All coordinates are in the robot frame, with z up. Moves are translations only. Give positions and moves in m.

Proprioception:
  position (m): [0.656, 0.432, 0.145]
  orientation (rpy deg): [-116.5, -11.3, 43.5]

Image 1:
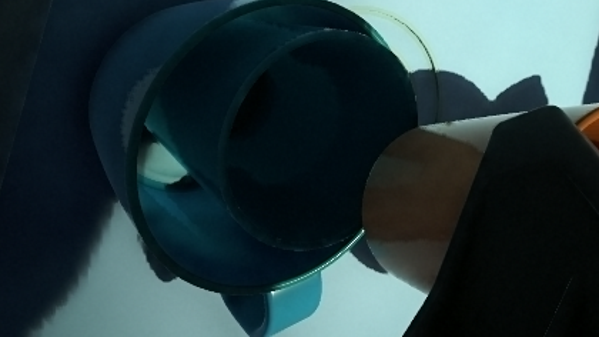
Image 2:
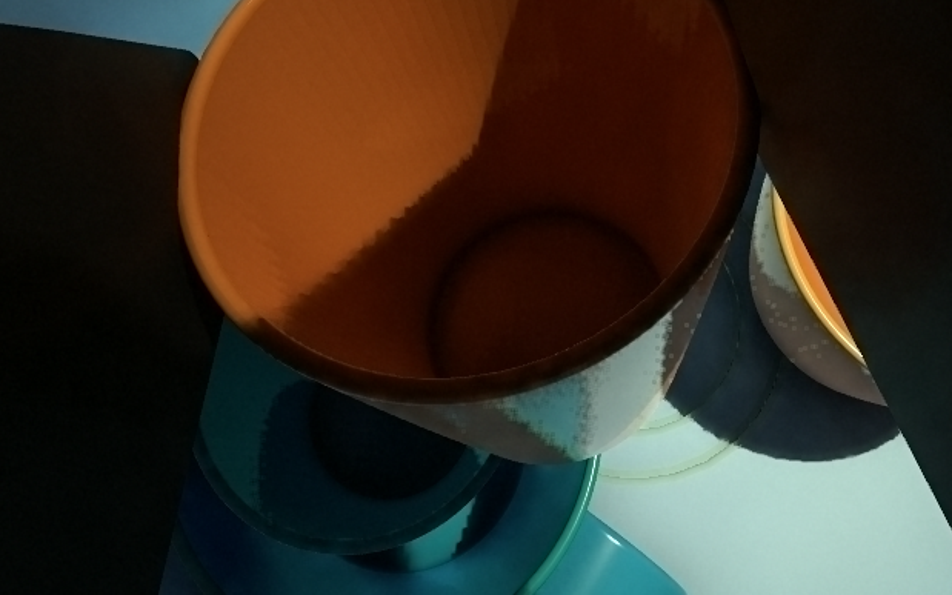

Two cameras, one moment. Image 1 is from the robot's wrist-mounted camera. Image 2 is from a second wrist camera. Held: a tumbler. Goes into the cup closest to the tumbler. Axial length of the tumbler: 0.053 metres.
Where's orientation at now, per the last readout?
[-116.5, -11.3, 43.5]
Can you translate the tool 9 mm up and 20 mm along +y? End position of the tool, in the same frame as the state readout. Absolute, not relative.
[0.656, 0.452, 0.154]
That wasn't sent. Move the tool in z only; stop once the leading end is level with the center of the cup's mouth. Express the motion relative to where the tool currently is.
[0.000, 0.000, -0.006]
